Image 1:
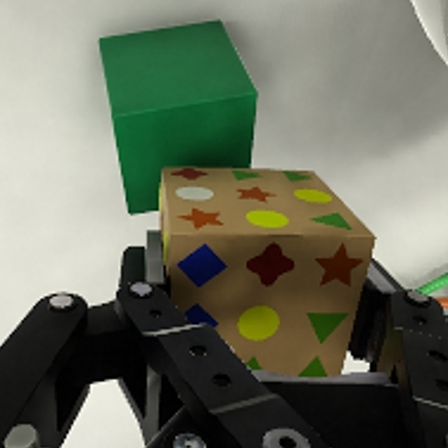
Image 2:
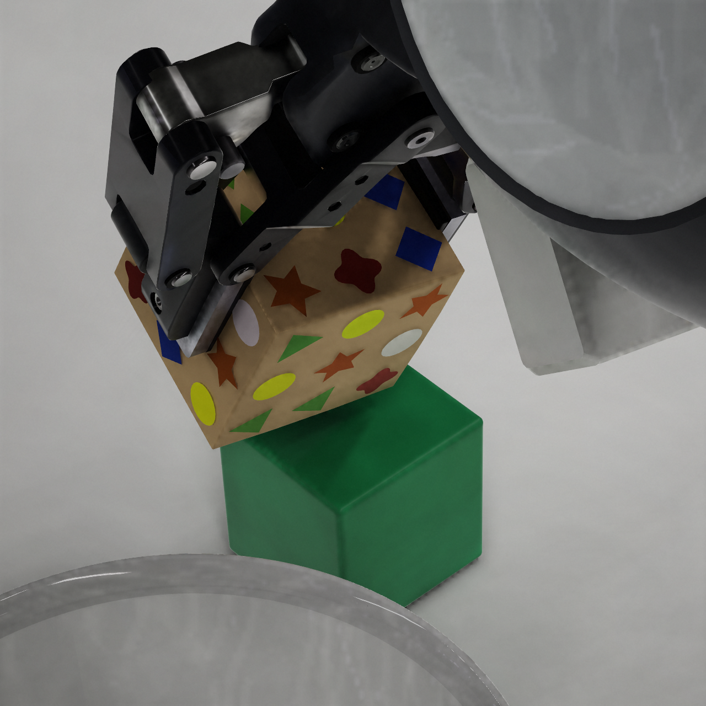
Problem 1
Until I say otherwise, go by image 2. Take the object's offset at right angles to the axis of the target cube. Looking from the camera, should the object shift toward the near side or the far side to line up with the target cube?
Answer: Near side

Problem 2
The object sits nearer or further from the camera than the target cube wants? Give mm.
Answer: Further, 10.5 mm.

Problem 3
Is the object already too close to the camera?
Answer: No

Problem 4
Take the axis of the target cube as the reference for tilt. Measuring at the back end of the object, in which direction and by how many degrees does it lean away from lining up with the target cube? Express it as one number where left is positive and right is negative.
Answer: -19°

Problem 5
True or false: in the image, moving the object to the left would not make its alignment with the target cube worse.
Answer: False

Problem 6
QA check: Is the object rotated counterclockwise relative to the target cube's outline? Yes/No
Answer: No

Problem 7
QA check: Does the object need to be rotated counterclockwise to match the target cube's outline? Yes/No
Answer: Yes

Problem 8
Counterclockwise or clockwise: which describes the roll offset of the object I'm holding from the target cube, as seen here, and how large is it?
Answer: Clockwise, 9°.

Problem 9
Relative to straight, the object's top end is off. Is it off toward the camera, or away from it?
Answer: toward

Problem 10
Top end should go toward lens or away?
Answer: away
